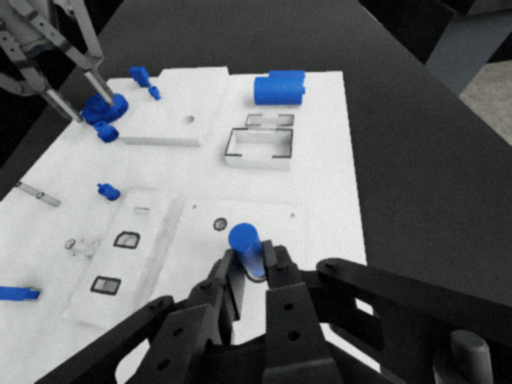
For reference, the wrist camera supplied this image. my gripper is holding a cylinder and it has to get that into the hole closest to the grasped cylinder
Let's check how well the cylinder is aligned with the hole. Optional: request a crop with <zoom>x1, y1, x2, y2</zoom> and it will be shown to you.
<zoom>210, 190, 310, 290</zoom>
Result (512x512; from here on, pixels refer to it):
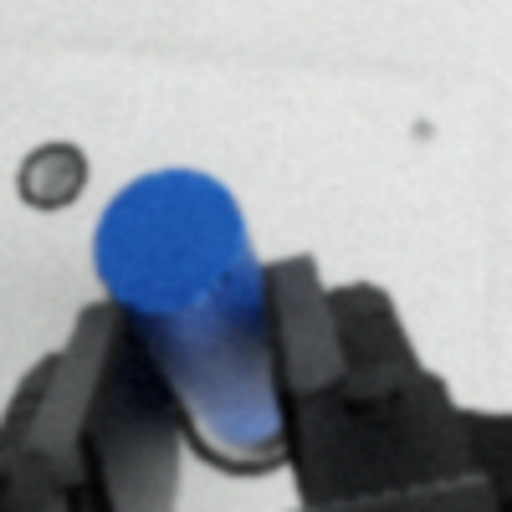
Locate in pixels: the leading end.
(243, 386)
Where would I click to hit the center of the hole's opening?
(248, 397)
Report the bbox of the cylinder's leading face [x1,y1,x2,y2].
[188, 330, 300, 446]
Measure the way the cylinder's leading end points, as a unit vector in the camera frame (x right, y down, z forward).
[0.17, 0.60, 0.78]
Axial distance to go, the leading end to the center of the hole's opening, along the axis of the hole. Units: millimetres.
Unclear from nearly end-on: roughly 0 to 15 mm. A side view would help.
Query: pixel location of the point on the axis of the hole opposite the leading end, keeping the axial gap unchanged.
(242, 384)
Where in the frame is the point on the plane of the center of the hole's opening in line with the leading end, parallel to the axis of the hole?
(250, 398)
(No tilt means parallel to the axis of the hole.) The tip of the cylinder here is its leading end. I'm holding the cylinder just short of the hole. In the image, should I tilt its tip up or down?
Up
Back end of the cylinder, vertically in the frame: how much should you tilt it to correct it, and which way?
6°, down
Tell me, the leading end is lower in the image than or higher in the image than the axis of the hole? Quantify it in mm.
Lower, 0.2 mm
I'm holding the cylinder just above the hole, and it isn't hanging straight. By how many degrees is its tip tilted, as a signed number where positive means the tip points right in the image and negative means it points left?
3°
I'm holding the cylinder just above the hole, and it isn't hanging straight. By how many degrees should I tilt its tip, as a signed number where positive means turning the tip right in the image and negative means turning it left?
-3°
